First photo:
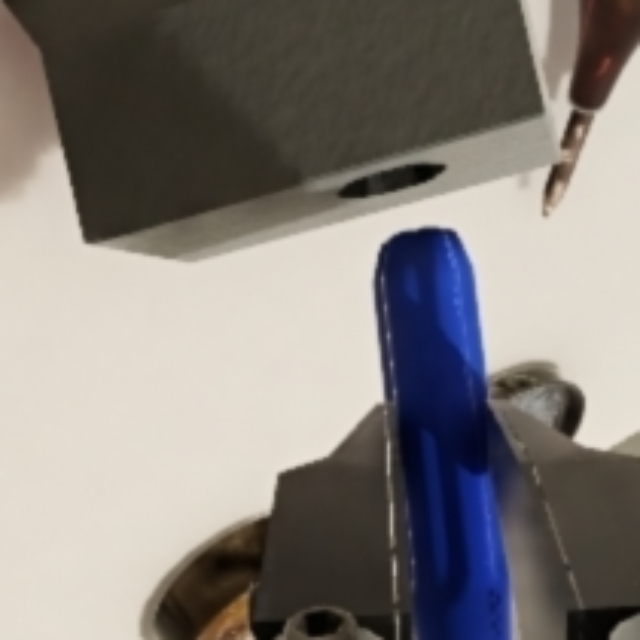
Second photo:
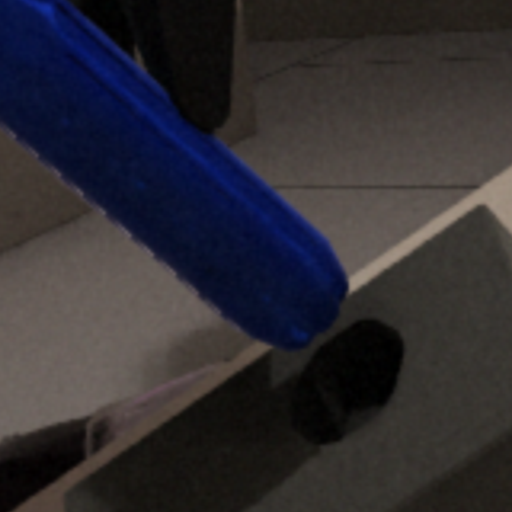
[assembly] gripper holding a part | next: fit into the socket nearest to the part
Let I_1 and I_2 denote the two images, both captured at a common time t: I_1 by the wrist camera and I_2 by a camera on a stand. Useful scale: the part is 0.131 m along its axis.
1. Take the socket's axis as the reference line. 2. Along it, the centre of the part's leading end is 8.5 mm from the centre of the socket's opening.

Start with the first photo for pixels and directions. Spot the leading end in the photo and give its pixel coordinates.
(418, 233)
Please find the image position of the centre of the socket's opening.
(391, 181)
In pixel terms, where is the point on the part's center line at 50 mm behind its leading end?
(459, 597)
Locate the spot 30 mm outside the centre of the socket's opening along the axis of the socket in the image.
(438, 388)
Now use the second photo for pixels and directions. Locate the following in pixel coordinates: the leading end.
(318, 315)
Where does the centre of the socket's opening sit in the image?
(346, 380)
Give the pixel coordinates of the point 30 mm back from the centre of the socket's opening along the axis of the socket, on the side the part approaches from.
(186, 226)
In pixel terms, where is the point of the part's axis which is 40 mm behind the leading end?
(67, 91)
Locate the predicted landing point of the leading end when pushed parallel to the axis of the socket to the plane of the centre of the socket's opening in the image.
(360, 357)
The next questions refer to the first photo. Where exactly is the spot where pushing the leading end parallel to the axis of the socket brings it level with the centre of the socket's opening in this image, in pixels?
(405, 174)
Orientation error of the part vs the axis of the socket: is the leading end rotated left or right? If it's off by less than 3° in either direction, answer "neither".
right
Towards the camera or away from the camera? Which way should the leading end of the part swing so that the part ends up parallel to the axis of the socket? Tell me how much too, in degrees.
towards, 6°
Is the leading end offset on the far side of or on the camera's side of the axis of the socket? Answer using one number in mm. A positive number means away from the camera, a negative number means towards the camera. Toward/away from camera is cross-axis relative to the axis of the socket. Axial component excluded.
-2.3
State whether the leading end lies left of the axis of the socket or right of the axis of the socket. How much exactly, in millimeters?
right, 2.1 mm
